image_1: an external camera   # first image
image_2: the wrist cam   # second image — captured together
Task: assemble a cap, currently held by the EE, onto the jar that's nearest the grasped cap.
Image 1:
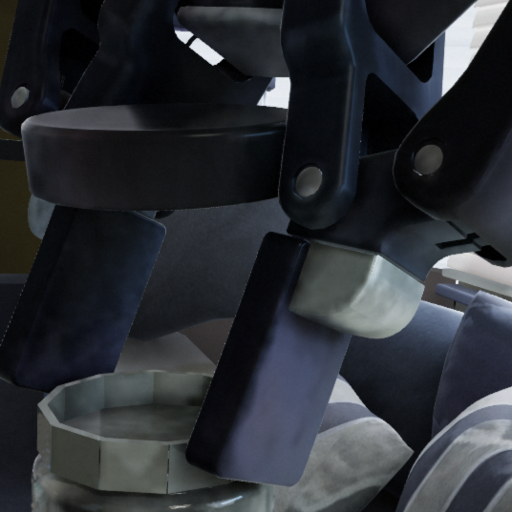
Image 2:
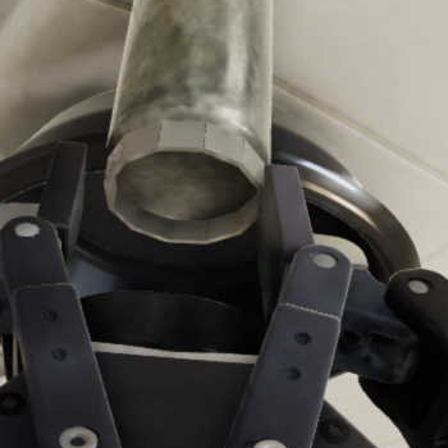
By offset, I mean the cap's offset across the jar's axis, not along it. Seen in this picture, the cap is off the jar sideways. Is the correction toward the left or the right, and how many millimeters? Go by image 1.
Toward the left, 1 mm

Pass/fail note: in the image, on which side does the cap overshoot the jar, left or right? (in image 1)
Right

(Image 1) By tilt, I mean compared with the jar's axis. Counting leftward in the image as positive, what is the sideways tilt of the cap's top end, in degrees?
6°

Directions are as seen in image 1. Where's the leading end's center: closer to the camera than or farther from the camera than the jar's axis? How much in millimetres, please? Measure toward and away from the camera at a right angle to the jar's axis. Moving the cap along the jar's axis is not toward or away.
3 mm farther

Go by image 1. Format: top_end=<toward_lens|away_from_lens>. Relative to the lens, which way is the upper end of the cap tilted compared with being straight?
top_end=toward_lens

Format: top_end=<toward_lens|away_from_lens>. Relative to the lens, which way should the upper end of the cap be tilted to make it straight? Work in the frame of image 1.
top_end=away_from_lens
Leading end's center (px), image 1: (174, 182)
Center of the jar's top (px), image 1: (160, 402)
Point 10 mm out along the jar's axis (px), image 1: (162, 345)
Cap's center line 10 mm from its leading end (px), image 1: (170, 121)
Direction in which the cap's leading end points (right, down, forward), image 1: [0.00, 0.95, 0.32]
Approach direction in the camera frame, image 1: [-0.09, 0.98, 0.20]
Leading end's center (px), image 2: (163, 330)
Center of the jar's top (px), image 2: (183, 198)
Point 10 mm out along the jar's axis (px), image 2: (180, 233)
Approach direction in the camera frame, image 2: [0.10, -0.82, 0.57]
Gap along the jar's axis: 37 mm
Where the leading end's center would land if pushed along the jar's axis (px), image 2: (178, 190)
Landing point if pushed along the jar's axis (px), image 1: (166, 396)
